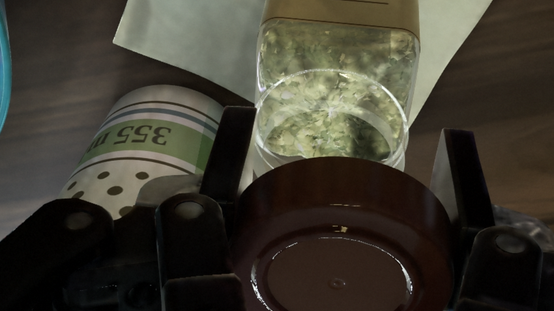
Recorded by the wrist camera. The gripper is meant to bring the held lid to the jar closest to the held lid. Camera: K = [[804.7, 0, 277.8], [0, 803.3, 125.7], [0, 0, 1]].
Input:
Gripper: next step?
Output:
Shift the held lid 0.43 cm to the left and 1.08 cm away from the viewer. Then slide it straight on.
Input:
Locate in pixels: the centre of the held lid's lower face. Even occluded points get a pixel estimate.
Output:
(339, 235)
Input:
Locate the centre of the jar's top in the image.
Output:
(326, 160)
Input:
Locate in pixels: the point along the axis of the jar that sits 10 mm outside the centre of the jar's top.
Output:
(324, 189)
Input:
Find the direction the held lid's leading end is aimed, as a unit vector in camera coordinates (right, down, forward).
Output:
[0.11, -0.65, 0.75]
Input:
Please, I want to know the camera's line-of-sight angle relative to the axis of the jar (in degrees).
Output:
43 degrees
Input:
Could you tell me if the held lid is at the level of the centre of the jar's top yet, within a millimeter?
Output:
no
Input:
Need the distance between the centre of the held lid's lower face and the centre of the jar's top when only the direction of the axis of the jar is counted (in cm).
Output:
3.36 cm
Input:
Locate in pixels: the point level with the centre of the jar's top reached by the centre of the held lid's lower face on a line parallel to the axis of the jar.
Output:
(347, 128)
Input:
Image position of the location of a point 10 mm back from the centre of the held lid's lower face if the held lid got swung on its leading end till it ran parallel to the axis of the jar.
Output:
(337, 274)
